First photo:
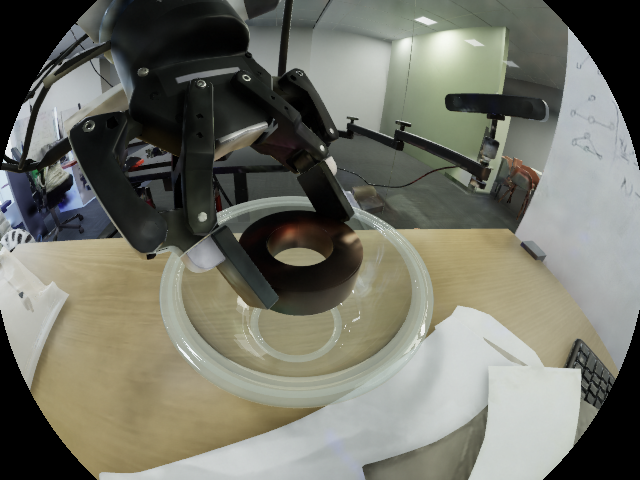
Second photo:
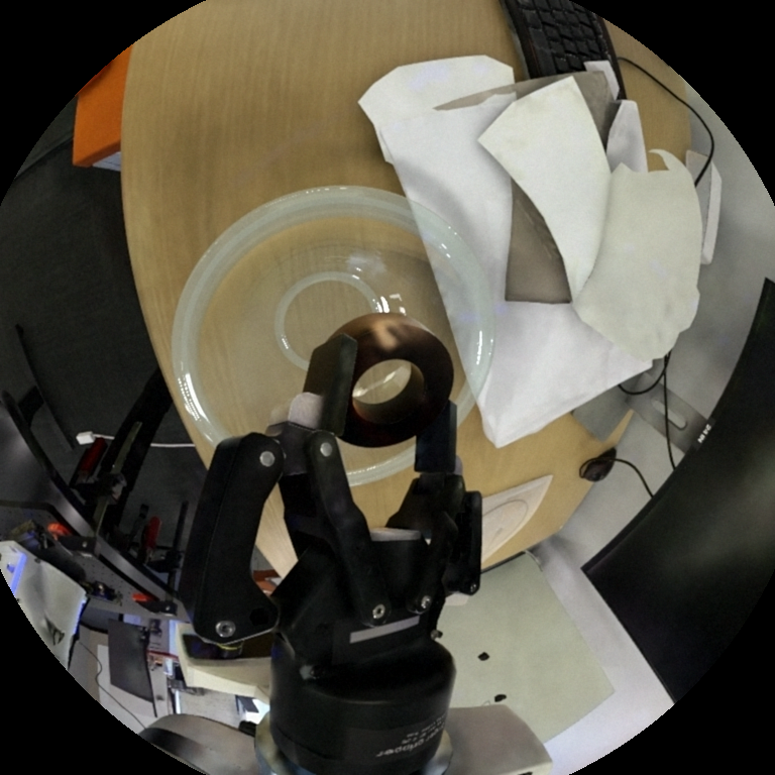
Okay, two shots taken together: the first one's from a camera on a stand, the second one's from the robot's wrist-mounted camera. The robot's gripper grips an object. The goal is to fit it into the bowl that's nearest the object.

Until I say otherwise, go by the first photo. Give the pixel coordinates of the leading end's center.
[299, 267]
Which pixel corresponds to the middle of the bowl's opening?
[297, 255]
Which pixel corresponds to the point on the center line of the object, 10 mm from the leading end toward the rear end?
[300, 254]
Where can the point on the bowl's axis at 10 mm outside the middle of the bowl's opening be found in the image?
[297, 243]
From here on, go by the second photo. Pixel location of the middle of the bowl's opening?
[347, 374]
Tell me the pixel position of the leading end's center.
[378, 374]
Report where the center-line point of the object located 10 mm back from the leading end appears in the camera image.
[384, 384]
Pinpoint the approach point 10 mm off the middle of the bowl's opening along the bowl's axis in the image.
[350, 384]
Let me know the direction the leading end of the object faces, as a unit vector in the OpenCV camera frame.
[-0.31, -0.52, 0.80]
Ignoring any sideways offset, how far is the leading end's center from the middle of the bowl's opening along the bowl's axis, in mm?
4.1 mm
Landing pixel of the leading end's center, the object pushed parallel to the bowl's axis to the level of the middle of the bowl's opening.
[376, 370]
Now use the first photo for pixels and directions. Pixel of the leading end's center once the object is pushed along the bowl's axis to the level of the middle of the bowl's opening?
[299, 272]
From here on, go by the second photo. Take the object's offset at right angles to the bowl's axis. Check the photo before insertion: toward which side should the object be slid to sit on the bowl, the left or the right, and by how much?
The left, 14.4 mm
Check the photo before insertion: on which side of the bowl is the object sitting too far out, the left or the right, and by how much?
The right, 14.4 mm
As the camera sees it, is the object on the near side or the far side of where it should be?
the far side
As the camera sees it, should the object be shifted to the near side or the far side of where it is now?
the near side
